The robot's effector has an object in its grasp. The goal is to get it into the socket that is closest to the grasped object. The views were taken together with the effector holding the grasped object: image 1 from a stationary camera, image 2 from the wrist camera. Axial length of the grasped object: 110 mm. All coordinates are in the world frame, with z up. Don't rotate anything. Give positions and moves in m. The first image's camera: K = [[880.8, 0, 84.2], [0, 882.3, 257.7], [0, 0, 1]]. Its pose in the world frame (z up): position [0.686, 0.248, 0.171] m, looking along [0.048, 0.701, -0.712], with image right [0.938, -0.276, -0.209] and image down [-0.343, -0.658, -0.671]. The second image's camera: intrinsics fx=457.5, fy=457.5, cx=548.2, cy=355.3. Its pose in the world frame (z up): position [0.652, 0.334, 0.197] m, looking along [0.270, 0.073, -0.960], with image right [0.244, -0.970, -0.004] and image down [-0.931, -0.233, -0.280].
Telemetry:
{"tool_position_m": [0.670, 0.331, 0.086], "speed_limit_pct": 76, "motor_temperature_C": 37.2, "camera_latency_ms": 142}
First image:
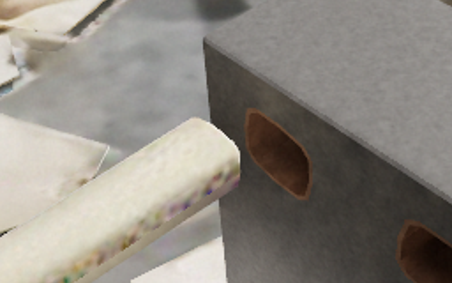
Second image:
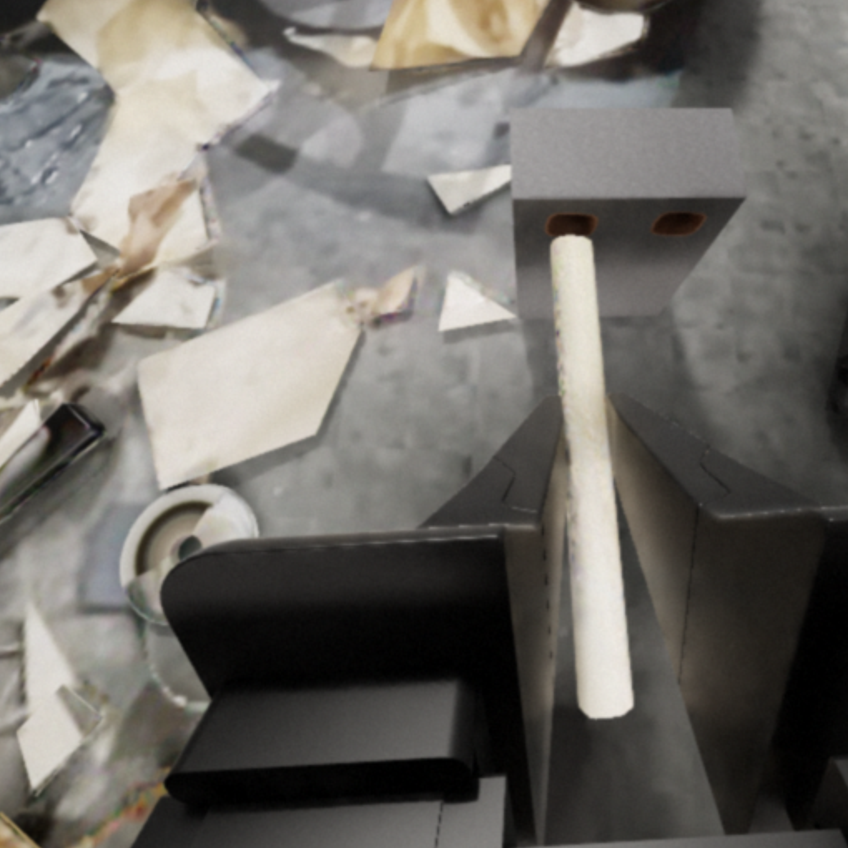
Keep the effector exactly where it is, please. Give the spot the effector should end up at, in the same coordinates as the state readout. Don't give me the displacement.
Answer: [0.670, 0.331, 0.086]
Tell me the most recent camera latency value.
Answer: 142 ms
